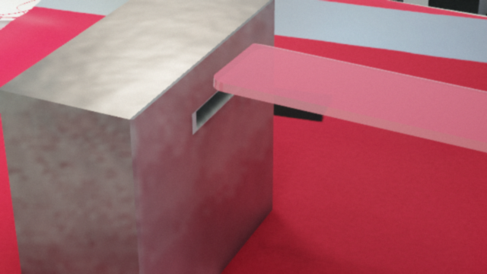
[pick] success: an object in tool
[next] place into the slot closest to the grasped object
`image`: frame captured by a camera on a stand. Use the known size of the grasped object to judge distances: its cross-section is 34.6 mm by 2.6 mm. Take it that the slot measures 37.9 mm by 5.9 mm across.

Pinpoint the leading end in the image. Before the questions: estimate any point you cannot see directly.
(234, 62)
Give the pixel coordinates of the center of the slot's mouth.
(225, 93)
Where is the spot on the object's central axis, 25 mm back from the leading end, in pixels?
(317, 80)
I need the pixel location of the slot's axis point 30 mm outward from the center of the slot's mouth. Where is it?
(318, 113)
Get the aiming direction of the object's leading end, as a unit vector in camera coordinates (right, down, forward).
[-0.91, -0.22, 0.35]
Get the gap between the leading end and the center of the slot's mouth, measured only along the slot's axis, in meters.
0.0083
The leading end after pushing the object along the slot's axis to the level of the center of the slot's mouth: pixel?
(208, 57)
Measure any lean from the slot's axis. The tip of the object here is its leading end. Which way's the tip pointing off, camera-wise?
Toward the camera.
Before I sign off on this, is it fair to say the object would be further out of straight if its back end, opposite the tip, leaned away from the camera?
Yes
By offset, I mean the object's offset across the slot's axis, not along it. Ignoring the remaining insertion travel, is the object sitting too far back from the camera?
No.
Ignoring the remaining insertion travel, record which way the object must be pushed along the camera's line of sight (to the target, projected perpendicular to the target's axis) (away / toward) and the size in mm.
Away, 17.2 mm
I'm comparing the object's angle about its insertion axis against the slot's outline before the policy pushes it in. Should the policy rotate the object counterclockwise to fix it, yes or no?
Yes.
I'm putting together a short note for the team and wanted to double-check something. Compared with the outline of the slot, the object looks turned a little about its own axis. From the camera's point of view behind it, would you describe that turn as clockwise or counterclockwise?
Clockwise
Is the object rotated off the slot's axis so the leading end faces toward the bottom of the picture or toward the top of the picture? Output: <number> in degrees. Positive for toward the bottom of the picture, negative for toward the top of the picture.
-1
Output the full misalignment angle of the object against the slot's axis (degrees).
2
